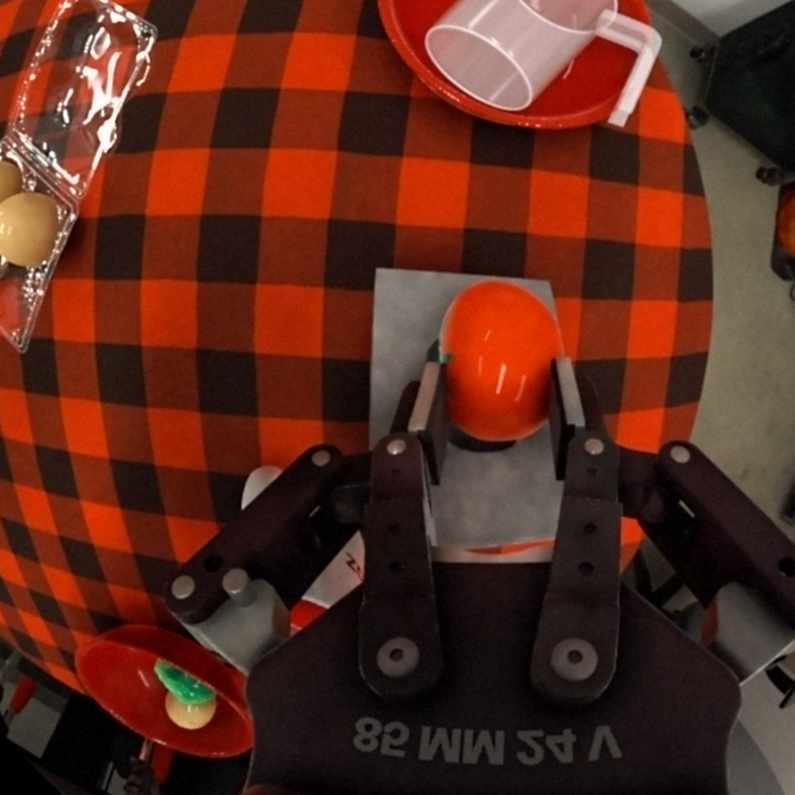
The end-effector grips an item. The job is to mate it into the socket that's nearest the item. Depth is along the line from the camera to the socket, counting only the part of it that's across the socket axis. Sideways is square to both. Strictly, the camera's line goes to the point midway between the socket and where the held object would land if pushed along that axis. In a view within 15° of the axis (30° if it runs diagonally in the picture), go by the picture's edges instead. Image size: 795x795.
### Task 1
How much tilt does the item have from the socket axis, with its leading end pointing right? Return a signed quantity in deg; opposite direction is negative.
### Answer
+7
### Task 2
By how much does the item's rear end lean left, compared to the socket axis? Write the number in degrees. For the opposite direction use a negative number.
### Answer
+7
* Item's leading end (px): (499, 362)
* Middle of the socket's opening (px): (483, 376)
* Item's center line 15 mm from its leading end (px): (505, 341)
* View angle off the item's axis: 29°
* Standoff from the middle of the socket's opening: 16 mm
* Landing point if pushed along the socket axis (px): (488, 380)
